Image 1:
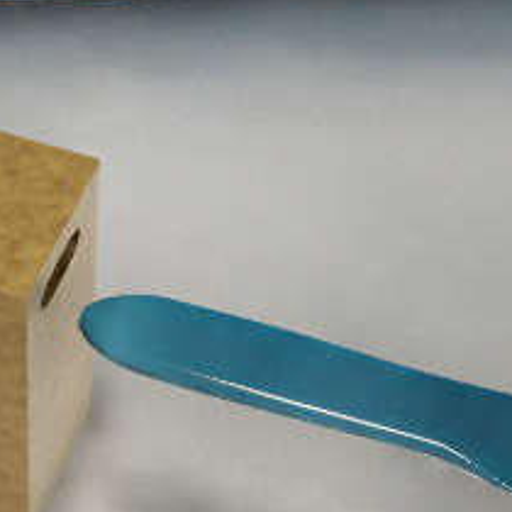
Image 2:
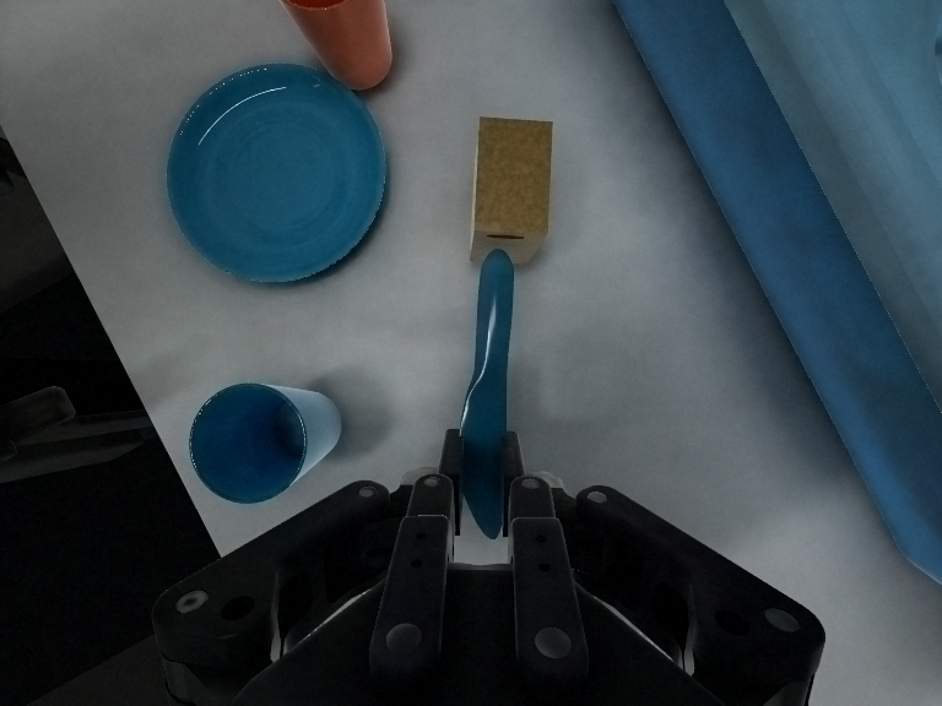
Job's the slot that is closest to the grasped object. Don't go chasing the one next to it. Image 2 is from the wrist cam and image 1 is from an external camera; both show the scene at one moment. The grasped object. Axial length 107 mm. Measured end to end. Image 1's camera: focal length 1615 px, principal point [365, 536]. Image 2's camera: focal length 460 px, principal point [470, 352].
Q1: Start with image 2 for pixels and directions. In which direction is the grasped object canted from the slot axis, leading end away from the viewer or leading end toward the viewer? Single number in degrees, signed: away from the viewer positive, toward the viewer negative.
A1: 1
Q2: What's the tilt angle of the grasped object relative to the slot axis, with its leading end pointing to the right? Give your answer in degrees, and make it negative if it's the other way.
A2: 1
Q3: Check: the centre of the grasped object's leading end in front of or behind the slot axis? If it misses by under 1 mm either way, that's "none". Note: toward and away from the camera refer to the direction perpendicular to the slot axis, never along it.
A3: behind
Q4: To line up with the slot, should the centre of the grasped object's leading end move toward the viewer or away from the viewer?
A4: toward
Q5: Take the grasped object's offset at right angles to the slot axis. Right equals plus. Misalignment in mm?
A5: -2.4 mm
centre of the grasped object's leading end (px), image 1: [82, 315]
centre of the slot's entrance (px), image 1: [61, 268]
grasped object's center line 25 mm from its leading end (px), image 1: [277, 369]
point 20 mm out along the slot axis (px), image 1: [218, 312]
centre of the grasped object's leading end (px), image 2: [498, 249]
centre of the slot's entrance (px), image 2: [505, 236]
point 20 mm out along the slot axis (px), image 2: [503, 290]
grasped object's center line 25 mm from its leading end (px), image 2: [494, 315]
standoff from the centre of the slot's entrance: 3.6 mm
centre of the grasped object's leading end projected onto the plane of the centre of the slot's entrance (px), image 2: [499, 240]
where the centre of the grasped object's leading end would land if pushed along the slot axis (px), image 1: [55, 308]
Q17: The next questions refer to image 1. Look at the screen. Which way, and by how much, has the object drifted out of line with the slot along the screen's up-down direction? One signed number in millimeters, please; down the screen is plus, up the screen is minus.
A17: +4.9 mm
